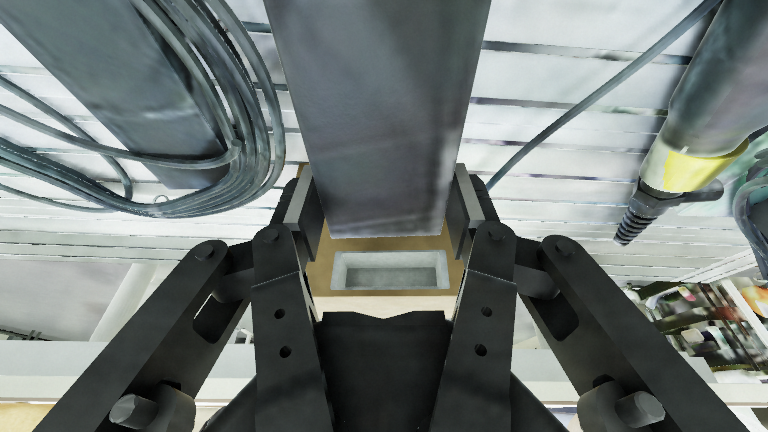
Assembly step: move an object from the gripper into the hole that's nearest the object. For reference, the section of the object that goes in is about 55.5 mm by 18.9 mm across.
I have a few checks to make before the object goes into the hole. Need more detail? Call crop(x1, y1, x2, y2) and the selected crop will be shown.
crop(200, 0, 580, 380)
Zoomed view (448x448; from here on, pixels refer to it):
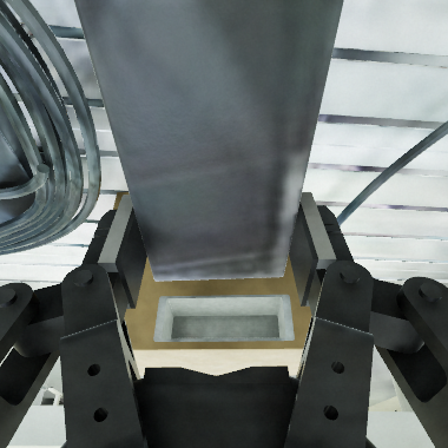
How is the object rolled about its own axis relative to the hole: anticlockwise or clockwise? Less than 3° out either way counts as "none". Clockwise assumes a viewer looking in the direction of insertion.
none
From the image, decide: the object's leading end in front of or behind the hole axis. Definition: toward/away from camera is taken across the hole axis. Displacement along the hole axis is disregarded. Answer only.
behind
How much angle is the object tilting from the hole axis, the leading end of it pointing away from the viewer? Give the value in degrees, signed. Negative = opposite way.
-6
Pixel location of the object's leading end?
[218, 262]
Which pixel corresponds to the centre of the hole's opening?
[223, 317]
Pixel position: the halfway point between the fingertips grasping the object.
[217, 218]
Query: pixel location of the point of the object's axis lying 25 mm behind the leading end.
[215, 221]
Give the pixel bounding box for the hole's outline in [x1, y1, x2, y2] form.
[161, 296, 286, 339]
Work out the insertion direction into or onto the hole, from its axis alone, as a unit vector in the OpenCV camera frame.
[0.05, 0.57, 0.82]
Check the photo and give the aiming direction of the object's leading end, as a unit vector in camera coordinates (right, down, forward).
[0.06, 0.65, 0.76]
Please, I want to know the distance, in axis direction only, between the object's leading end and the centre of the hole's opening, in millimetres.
24.8 mm
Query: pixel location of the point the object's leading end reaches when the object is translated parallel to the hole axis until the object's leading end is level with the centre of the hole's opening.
[221, 290]
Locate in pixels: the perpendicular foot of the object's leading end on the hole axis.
[221, 292]
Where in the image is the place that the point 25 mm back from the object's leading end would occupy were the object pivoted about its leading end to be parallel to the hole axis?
[215, 226]
